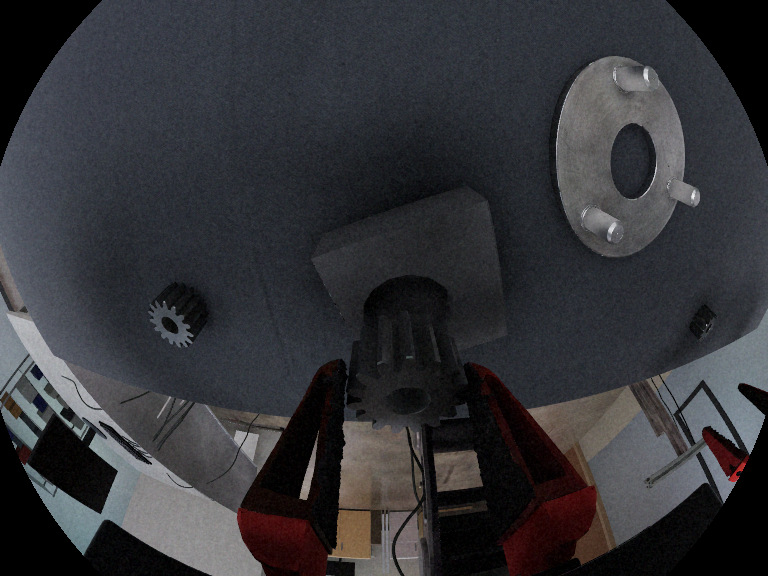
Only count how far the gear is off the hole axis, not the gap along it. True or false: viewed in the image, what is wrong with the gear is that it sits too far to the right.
False

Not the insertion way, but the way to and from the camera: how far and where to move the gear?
4.1 mm farther from the camera

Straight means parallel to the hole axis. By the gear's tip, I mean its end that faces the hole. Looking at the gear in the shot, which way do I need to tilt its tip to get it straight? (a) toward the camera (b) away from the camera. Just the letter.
a

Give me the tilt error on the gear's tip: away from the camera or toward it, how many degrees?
Away from the camera, 4°
